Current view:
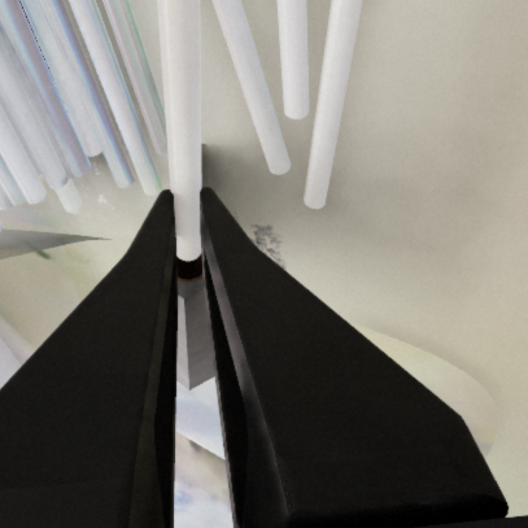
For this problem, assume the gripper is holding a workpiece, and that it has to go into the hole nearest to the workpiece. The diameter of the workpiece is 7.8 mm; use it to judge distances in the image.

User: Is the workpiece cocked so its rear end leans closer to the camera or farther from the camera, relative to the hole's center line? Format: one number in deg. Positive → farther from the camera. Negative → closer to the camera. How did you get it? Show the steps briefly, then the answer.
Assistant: If it were straight, the workpiece would be seen about 34° from end-on
It's seen about 33° from end-on
Its rear end leans 34 - 33 = 1° closer to the camera, so its leading end points farther from the camera
Answer: -1
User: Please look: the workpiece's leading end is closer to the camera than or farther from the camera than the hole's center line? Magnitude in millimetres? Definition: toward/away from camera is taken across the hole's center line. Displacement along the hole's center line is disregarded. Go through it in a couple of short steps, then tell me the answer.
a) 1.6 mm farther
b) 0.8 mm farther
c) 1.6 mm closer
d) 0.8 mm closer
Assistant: Leading end at x=188, y=249, hole at x=188, y=260
Gap along the axis ≈ 3.1 mm
Pushed straight in, it lands at x=188, y=255
Its miss has a component of 5.0 px farther from the camera
Scale that way ≈ 3.13 px/mm
Offset = 5.0 / 3.13 = 1.6 mm
Answer: a
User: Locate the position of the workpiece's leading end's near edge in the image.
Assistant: x=189, y=262
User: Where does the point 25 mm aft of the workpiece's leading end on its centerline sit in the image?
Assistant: x=186, y=192
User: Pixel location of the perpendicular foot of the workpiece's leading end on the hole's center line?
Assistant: x=187, y=254
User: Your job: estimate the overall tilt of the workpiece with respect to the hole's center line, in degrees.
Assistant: 1
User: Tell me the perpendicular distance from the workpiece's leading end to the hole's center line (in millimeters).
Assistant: 1.6
